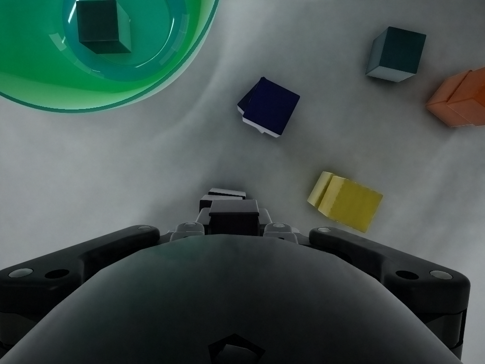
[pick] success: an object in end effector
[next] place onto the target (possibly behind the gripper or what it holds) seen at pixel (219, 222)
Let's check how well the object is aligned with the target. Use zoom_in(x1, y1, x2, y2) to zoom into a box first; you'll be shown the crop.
zoom_in(160, 160, 290, 290)
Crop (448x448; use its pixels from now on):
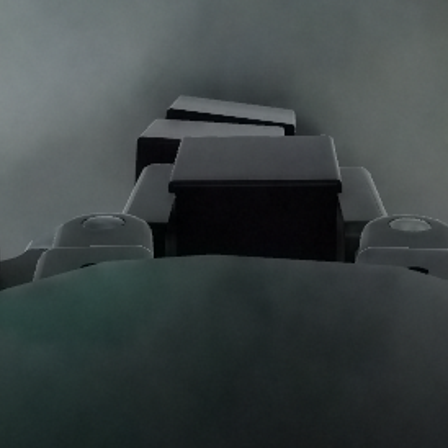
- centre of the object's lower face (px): (257, 206)
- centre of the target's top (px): (206, 214)
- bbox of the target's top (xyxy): [128, 136, 284, 291]
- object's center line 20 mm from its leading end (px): (256, 250)
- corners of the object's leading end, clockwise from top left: (181, 135), (332, 134), (331, 276), (184, 277)
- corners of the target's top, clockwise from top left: (135, 136), (284, 145), (275, 291), (128, 281)
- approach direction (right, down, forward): [0.00, -0.09, 1.00]
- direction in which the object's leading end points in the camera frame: [-0.02, -0.21, 0.98]

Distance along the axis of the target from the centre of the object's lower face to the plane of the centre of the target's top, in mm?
Unclear when looking along the axis: probably 0 to 10 mm. A side view would settle it.
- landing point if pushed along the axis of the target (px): (258, 202)

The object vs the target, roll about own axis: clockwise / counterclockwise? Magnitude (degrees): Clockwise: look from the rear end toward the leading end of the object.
counterclockwise, 4°

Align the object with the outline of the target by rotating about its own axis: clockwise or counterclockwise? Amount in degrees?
clockwise, 4°

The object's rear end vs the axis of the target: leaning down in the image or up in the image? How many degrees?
down, 7°

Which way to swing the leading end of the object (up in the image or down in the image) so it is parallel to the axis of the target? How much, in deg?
down, 7°

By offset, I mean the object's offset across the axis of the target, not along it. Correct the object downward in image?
Yes

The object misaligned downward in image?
No

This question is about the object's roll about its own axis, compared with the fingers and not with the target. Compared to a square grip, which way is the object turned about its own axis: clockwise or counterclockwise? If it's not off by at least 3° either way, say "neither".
neither

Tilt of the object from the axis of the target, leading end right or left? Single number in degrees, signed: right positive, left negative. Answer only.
-1
